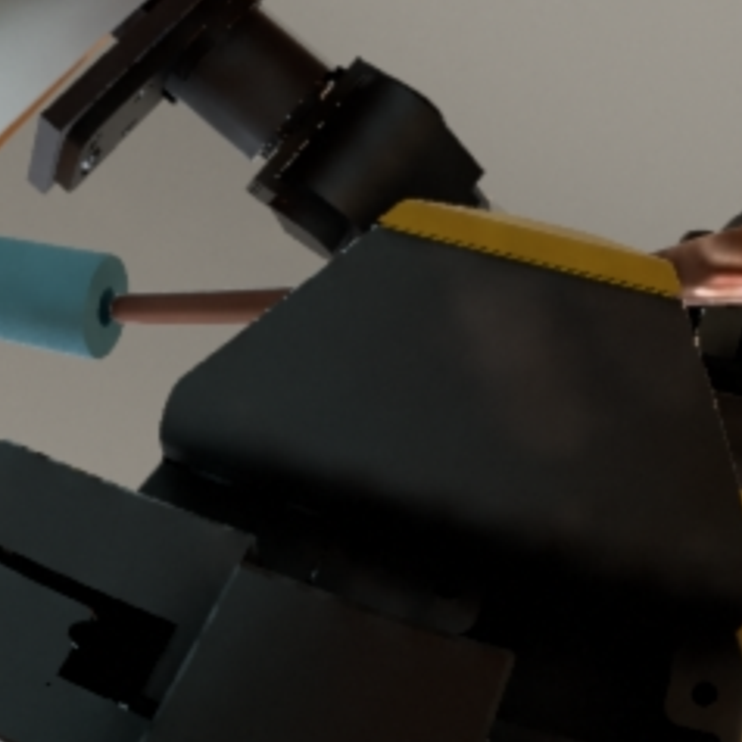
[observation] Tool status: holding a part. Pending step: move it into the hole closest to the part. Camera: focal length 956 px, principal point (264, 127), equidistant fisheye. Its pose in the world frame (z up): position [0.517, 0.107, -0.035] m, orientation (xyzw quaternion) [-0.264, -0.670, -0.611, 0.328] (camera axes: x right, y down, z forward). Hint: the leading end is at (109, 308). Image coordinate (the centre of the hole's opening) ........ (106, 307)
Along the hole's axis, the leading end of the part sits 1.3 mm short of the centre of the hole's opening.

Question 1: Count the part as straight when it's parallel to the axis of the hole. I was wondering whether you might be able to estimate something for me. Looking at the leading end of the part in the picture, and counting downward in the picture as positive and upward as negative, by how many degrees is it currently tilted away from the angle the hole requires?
+9°

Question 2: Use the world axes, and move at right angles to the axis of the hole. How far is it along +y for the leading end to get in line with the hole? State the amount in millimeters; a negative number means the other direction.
1.8

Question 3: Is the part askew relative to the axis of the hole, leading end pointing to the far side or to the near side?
Near side

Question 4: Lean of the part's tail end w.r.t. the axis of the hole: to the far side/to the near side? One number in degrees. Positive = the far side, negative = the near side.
11

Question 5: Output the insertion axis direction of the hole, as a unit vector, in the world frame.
[0.52, 0.30, -0.80]

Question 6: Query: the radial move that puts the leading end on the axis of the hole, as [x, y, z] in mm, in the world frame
[-0.2, 1.8, 0.5]

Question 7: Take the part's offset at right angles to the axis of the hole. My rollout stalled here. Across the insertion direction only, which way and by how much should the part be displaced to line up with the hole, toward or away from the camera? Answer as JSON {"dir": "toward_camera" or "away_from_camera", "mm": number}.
{"dir": "away_from_camera", "mm": 1.9}

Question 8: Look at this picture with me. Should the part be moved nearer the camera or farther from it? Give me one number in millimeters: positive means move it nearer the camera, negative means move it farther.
-1.9 mm
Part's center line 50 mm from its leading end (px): (441, 305)
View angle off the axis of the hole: 66°
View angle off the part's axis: 78°
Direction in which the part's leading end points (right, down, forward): [-1.00, 0.02, 0.05]
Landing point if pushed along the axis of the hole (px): (101, 307)
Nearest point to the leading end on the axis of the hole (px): (114, 308)
